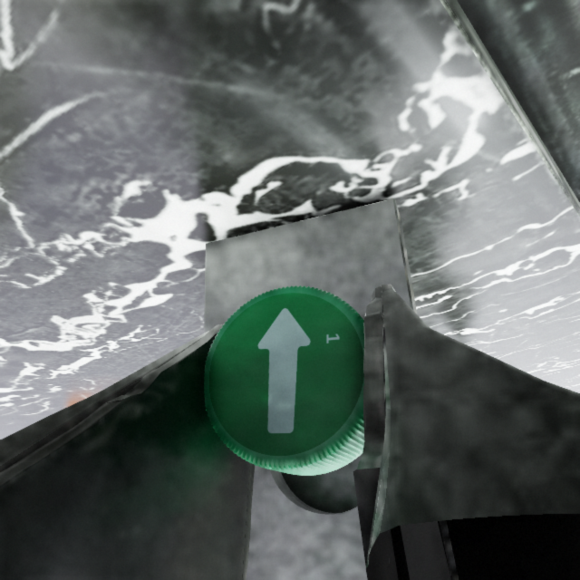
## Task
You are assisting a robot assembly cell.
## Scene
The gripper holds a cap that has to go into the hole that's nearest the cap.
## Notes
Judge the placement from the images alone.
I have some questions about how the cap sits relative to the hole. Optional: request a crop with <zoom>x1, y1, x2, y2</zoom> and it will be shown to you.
<zoom>150, 240, 480, 570</zoom>
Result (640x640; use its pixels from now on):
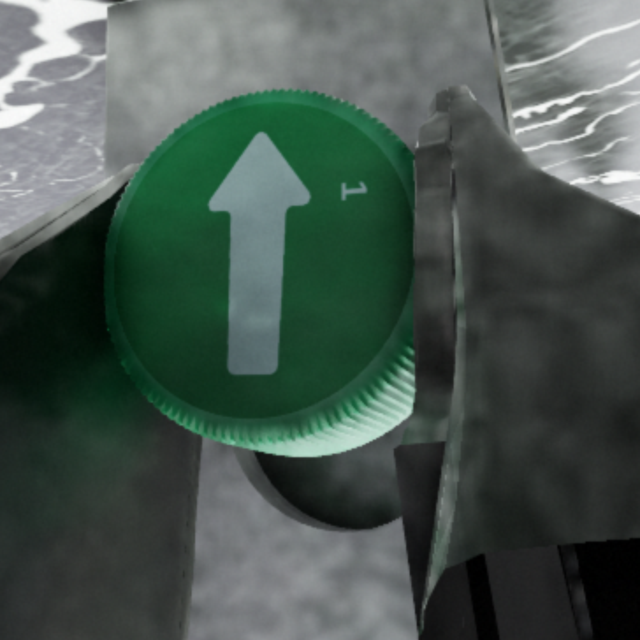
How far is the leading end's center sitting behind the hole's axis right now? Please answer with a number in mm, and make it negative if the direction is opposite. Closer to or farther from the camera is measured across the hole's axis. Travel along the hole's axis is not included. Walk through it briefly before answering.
Leading end at (305, 284), hole at (339, 395)
Gap along the axis ≈ 40.4 mm
Pushed straight in, it lands at (401, 342)
Its miss has a component of 39.9 px toward the viewer
Scale that way ≈ 7.57 px/mm
Offset = 39.9 / 7.57 = 5.3 mm
So: -5.3
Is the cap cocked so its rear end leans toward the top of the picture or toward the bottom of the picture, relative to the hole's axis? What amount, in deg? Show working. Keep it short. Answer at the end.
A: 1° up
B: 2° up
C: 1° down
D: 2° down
Leading end at (305, 284)
10 mm back along its center line: (268, 258)
If it were straight, that would be at (267, 262)
The difference has a component of 3.5 px toward the top of the picture
At about 12.15 px/mm, that's 3.5 / 12.15 = 0.3 mm
Its rear end leans asin(0.3 / 10) = 2° that way, so its leading end points toward the bottom of the picture
So: B
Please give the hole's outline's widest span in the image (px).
261 px
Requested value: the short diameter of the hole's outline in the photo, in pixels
239 px
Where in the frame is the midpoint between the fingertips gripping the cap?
(278, 105)
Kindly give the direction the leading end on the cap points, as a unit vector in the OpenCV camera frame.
[0.33, 0.39, 0.86]
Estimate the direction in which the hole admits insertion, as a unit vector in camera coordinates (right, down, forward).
[0.34, 0.36, 0.87]
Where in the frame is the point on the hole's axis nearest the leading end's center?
(217, 358)
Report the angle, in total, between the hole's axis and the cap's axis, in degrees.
2°
